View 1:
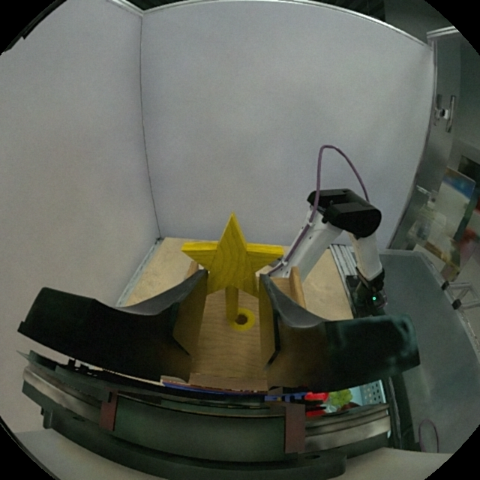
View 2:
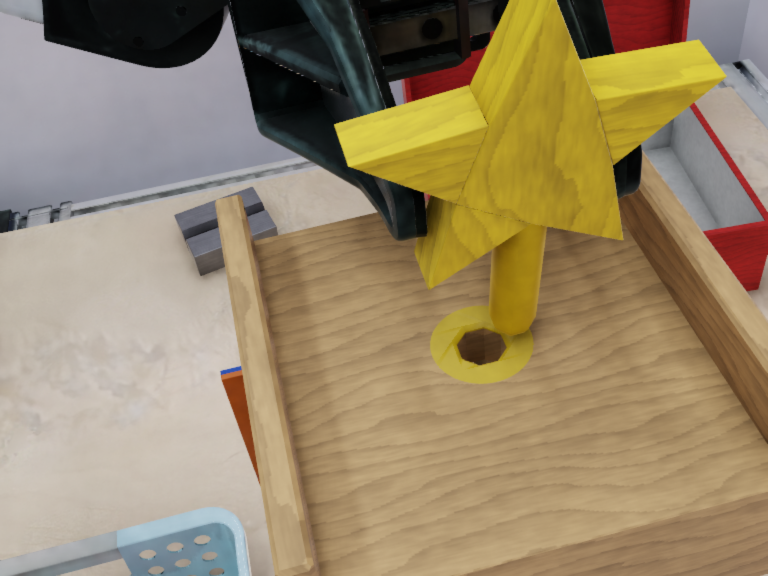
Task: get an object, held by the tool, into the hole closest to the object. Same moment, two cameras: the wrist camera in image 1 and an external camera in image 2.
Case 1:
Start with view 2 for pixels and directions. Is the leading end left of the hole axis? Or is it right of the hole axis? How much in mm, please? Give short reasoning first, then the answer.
Leading end at (511, 321), hole at (481, 343)
Gap along the axis ≈ 3.4 mm
Pushed straight in, it lands at (511, 331)
Its miss has a component of 30.5 px right
Scale that way ≈ 4.3 px/mm
Offset = 30.5 / 4.3 = 7.1 mm
So: right, 7.1 mm
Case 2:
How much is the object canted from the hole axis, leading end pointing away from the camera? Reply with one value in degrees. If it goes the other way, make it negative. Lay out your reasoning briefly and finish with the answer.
Leading end at (511, 321)
50 mm back along its center line: (524, 171)
If it were straight, that would be at (510, 148)
The difference has a component of 21.6 px toward the camera
At about 3.26 px/mm, that's 21.6 / 3.26 = 6.6 mm
Its back end leans asin(6.6 / 50) = 8° that way, so its leading end points away from the camera
So: 8
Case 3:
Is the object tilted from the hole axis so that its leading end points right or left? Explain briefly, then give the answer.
Leading end at (511, 321)
50 mm back along its center line: (524, 171)
If it were straight, that would be at (510, 148)
The difference has a component of 13.1 px right
At about 5.28 px/mm, that's 13.1 / 5.28 = 2.5 mm
Its back end leans asin(2.5 / 50) = 3° that way, so its leading end points left
So: left
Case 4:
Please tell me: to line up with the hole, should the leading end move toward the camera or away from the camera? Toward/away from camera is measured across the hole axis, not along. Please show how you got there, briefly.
View 2: leading end at (511, 321), hole at (481, 343)
View 1: leading end at (232, 317), hole at (241, 318)
Let g be the gap along the axis, d the offset away from view 2's camera, and s the offset to the right in view 2
s ≈ 7.1 mm
In view 2 it looks 4.8 mm out along the axis: 0.65 g + 0.76 d - 0.02 s = 4.8
In view 1 it looks 0.8 mm out along the axis: 0.54 g - 0.8 d + 0.26 s = 0.8
Solving: g = 3.4 mm, d = 3.6 mm
So: toward
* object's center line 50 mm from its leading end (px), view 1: (232, 270)
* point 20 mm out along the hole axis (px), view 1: (241, 305)
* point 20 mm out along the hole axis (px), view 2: (478, 283)
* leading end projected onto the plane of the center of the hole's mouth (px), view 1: (232, 319)
